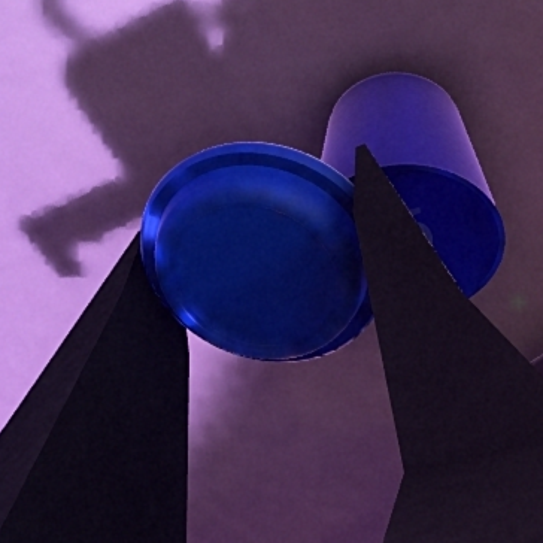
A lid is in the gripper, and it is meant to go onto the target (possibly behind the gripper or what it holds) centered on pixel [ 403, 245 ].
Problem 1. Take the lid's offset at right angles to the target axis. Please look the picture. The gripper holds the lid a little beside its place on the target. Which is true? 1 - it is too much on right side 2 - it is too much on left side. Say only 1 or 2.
2
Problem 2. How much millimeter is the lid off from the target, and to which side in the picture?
21.3 mm to the left
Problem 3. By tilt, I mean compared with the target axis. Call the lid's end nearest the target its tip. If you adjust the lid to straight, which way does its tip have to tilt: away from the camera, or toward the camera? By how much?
Toward the camera, 7.6 degrees
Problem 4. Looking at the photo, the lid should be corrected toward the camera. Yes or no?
No
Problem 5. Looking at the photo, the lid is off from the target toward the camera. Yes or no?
Yes
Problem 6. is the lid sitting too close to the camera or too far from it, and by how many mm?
too close to the camera, 2.7 mm
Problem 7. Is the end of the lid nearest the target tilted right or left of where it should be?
right
